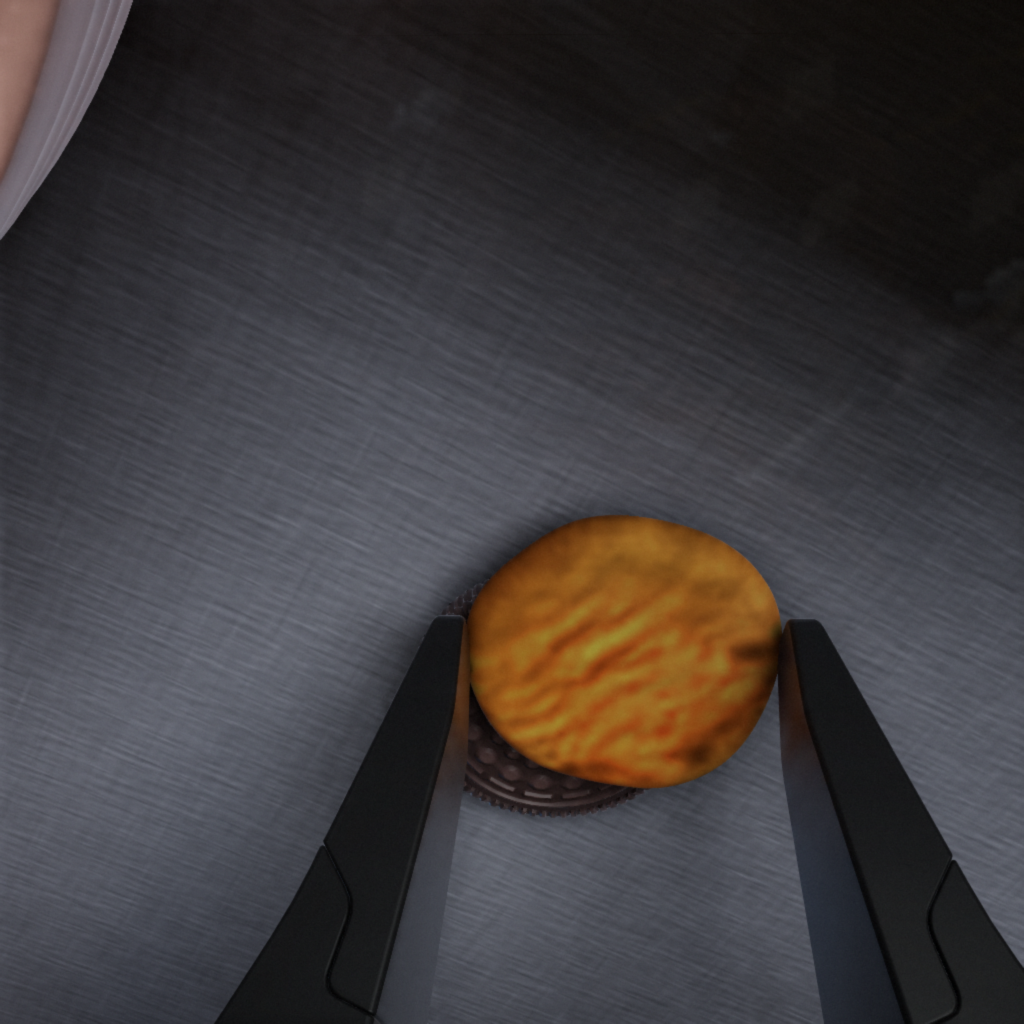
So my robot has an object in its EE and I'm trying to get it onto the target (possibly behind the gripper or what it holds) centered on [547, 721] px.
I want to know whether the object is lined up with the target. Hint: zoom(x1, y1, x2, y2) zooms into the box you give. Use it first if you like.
zoom(370, 370, 960, 960)
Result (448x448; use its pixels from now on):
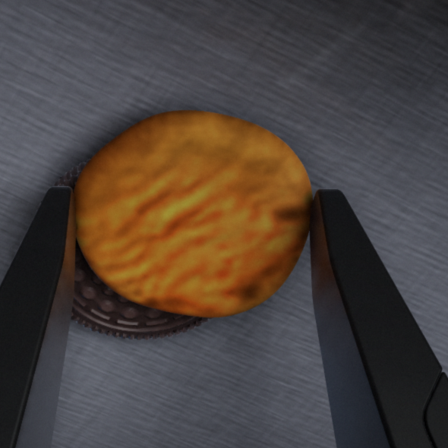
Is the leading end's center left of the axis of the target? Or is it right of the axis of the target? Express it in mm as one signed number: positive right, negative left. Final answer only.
11
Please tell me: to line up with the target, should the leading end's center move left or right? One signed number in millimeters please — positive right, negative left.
-11
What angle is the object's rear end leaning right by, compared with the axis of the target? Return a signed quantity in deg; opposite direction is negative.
-1
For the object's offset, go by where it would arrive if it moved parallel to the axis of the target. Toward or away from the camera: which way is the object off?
Toward the camera
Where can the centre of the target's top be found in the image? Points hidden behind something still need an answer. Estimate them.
(134, 267)
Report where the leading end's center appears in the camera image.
(191, 210)
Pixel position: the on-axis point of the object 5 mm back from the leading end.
(192, 225)
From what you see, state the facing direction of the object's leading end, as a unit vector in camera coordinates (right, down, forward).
[0.06, -0.44, 0.90]
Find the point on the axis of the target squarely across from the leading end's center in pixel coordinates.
(134, 270)
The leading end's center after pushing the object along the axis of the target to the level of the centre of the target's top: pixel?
(191, 207)
